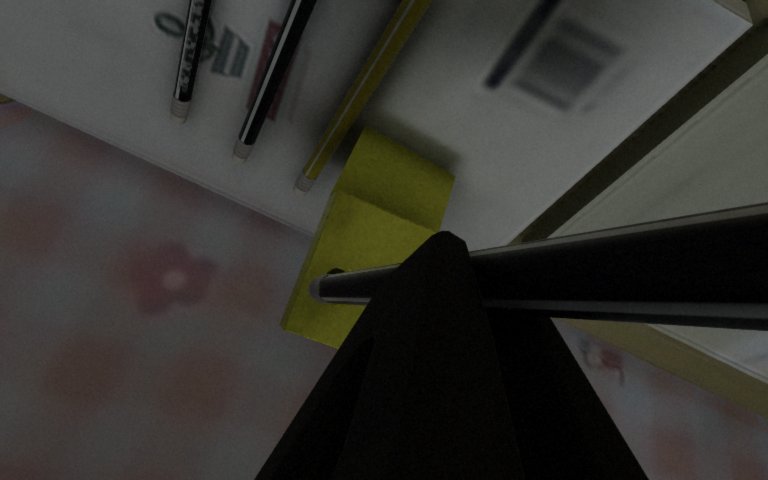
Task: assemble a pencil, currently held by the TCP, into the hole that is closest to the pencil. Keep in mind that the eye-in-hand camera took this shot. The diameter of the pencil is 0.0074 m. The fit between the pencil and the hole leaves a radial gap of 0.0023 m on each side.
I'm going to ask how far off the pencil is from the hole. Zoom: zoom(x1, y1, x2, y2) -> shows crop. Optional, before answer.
zoom(180, 180, 360, 360)
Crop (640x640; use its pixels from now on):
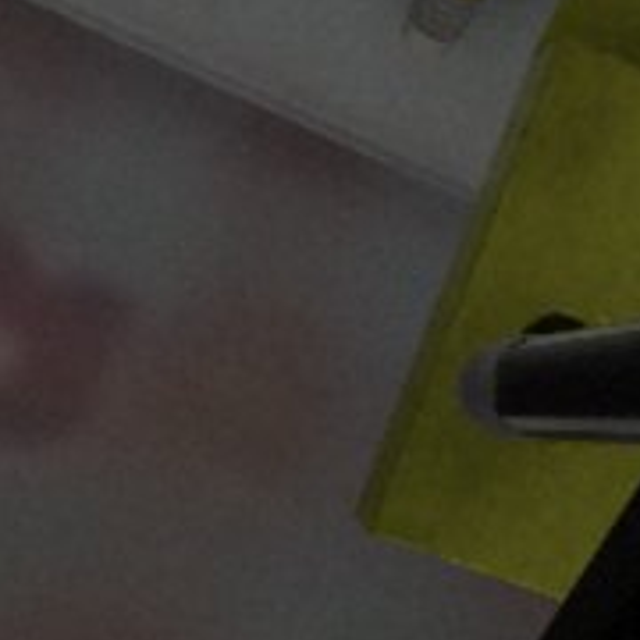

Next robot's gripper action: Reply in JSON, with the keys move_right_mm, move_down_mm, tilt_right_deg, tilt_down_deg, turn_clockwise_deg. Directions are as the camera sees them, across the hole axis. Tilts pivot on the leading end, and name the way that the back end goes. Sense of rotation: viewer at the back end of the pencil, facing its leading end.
{"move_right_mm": 8.5, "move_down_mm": -0.2, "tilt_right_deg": -3, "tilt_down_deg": 3, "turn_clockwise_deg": 0}

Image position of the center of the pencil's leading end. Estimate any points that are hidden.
(494, 389)

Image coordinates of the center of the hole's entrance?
(571, 381)

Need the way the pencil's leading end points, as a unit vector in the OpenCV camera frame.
[-0.33, 0.10, 0.94]

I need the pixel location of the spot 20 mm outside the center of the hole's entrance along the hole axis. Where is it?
(624, 389)

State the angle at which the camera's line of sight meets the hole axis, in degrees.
11

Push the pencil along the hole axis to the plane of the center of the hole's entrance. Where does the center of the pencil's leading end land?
(472, 384)
